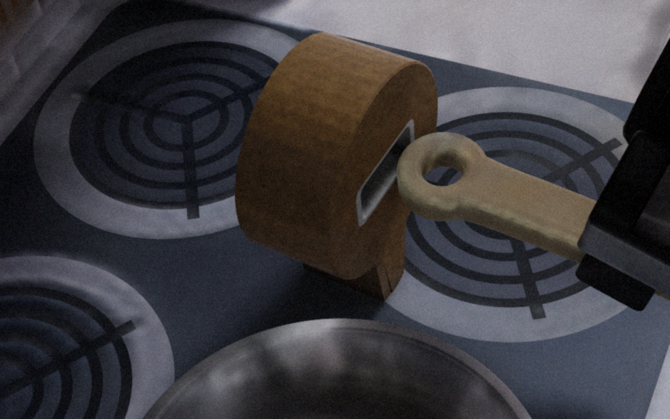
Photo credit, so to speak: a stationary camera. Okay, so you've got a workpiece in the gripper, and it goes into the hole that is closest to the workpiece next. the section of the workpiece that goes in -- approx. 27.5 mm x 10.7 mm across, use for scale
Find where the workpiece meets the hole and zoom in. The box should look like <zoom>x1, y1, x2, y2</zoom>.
<zoom>270, 0, 620, 350</zoom>
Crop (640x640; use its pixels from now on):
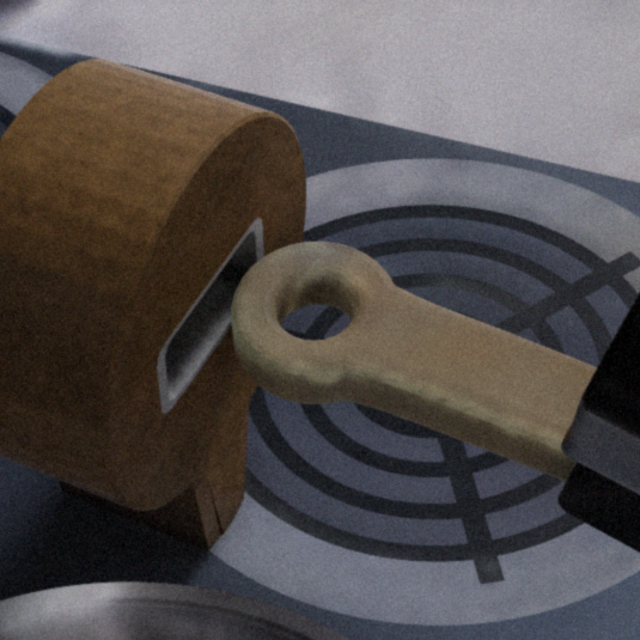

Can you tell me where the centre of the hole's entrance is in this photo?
(212, 315)

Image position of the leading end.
(241, 292)

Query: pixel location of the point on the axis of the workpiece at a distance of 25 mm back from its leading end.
(376, 347)

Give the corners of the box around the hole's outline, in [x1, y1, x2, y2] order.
[165, 233, 257, 397]

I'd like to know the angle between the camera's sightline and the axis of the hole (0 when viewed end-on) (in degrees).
69.0

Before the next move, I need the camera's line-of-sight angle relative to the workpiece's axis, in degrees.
72.2

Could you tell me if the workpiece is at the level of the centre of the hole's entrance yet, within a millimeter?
Yes

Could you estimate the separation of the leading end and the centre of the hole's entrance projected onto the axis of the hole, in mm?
0.8

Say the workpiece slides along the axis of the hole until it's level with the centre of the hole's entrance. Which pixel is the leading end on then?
(237, 290)

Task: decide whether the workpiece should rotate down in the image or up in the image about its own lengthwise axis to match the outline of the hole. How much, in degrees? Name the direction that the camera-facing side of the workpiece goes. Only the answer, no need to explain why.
7.1° up

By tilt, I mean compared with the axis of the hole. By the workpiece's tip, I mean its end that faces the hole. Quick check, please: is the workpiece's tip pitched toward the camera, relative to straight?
Yes

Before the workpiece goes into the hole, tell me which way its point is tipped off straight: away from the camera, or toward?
Toward

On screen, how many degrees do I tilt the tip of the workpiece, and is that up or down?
2.5°, down

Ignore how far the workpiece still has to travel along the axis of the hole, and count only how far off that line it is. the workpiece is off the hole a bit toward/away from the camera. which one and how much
away, 7.1 mm

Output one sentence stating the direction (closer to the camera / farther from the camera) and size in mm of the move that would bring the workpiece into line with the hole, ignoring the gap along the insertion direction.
Move it 7.1 mm closer to the camera.
